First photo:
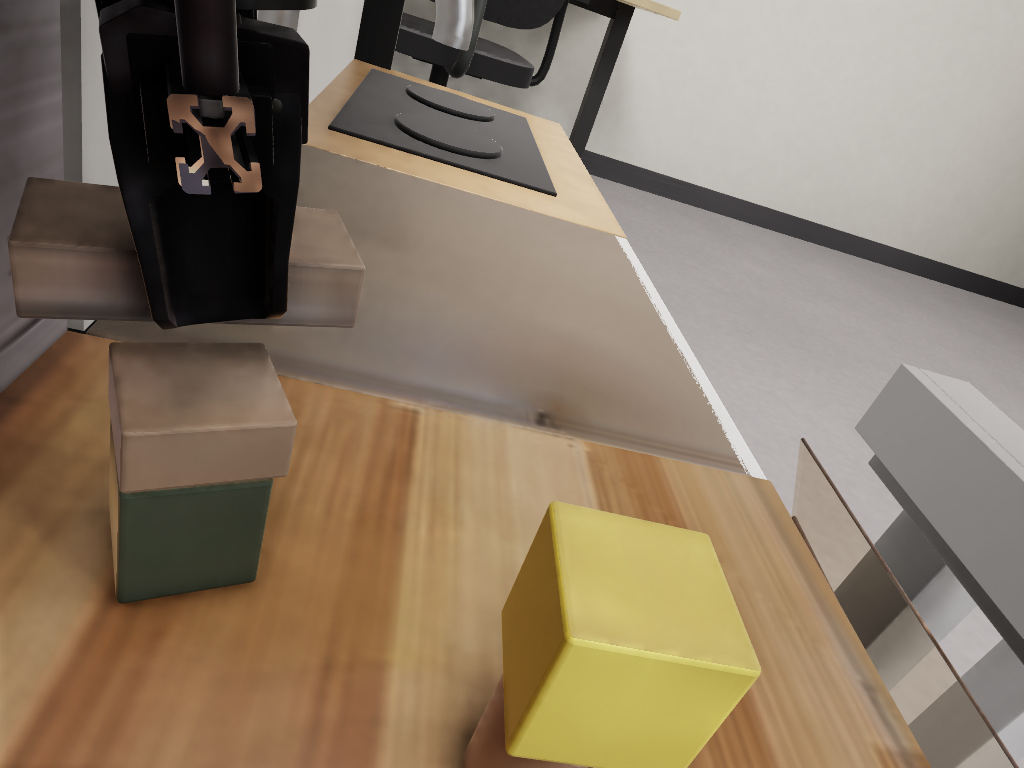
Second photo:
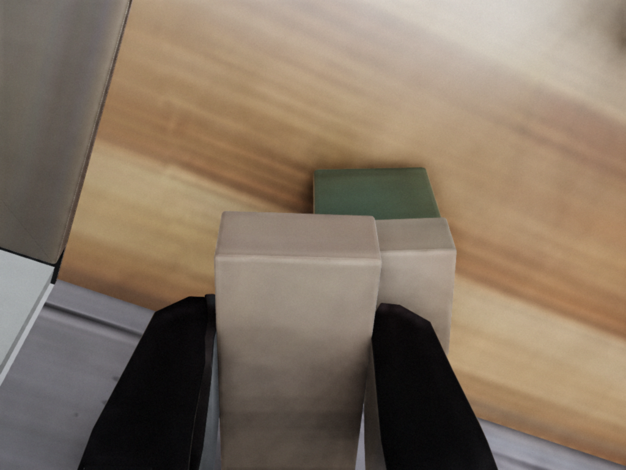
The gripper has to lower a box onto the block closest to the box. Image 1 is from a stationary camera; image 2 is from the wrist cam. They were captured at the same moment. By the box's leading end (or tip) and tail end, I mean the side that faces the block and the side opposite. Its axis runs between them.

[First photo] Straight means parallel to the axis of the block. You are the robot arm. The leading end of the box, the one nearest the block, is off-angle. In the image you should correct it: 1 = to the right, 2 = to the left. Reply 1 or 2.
2
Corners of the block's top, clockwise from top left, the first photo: (107, 339), (265, 340), (300, 423), (119, 434)
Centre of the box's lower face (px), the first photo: (199, 289)
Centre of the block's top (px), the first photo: (202, 381)
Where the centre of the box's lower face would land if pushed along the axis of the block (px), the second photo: (294, 305)
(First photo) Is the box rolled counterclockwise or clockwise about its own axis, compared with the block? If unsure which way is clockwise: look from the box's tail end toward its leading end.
Clockwise
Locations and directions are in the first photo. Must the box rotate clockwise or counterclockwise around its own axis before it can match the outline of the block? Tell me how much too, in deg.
5° counterclockwise
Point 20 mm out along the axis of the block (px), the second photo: (396, 371)
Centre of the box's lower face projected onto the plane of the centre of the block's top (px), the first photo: (195, 326)
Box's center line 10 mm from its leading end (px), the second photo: (292, 366)
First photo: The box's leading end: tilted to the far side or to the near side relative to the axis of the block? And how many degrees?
1° to the far side
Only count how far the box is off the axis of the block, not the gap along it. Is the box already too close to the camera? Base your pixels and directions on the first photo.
No
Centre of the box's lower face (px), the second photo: (293, 332)
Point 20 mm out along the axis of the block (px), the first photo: (211, 289)
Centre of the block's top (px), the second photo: (387, 308)
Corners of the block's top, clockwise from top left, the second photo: (317, 254), (459, 249), (449, 358), (322, 362)
